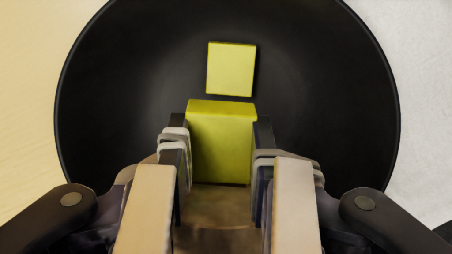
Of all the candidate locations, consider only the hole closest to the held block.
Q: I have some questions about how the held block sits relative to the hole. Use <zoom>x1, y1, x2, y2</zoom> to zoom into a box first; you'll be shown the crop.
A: <zoom>150, 70, 300, 220</zoom>
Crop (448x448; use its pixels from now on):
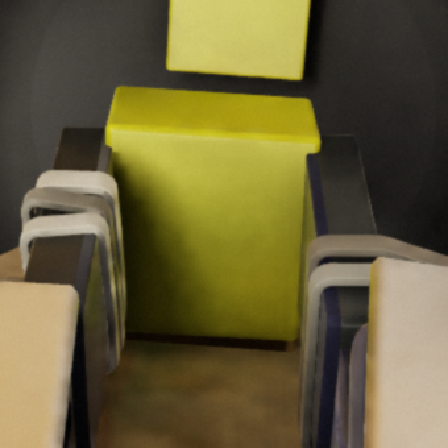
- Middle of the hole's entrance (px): [197, 317]
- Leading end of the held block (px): [199, 308]
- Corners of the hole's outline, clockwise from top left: [108, 286], [290, 300], [295, 352], [94, 337]
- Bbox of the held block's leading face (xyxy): [98, 276, 297, 343]
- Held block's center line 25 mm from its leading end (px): [211, 143]
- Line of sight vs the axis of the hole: 62°
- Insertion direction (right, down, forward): [-0.08, 0.94, 0.33]
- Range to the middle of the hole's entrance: 15.1 cm
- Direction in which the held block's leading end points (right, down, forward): [-0.08, 0.91, 0.41]
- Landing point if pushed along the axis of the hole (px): [198, 322]
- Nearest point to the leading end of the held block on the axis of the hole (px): [198, 303]
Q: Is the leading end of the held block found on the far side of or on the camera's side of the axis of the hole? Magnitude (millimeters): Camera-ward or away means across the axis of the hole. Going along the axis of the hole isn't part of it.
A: Camera's side, 2 mm
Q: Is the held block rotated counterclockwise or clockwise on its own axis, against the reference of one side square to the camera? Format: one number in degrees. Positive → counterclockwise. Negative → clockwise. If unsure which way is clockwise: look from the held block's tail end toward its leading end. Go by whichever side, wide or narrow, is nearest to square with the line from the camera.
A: 2
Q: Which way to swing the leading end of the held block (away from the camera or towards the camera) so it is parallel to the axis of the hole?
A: Towards
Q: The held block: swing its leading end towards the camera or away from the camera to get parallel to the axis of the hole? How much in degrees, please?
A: Towards, 4°
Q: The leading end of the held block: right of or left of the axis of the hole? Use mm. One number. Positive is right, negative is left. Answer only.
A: 0
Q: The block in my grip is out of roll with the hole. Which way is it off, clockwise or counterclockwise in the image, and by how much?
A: Counterclockwise, by 2°.
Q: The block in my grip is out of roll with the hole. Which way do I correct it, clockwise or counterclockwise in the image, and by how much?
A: Clockwise, by 2°.
